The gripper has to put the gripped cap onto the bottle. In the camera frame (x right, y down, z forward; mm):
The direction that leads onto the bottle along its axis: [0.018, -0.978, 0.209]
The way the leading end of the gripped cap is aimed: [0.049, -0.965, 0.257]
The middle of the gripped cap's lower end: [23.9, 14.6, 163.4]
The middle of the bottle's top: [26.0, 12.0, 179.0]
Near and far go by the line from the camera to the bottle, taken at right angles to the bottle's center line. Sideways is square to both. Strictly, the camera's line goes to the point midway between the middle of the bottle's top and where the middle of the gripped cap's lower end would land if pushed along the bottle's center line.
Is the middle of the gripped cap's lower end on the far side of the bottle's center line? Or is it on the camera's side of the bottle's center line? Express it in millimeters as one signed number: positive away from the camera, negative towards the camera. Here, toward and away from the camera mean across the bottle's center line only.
-15

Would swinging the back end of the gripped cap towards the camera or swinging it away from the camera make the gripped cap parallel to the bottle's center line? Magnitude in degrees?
Away, 3 degrees

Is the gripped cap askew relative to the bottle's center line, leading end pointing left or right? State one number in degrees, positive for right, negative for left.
+1
